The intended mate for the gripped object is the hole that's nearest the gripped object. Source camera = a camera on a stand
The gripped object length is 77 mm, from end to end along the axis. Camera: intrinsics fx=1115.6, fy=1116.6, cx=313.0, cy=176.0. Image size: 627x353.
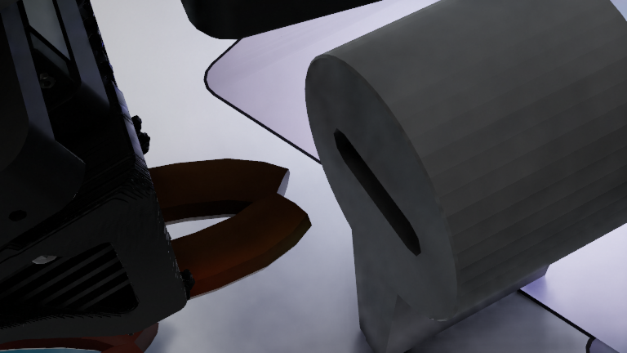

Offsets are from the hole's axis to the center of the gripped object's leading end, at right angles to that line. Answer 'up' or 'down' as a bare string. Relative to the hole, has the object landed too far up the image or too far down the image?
up
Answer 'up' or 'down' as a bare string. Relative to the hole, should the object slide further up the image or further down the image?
down
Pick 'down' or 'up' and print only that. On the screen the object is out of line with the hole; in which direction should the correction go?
down
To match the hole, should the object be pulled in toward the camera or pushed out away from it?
Pulled in
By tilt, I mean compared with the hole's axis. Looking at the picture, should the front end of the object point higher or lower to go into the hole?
higher
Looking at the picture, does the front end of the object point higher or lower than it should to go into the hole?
lower
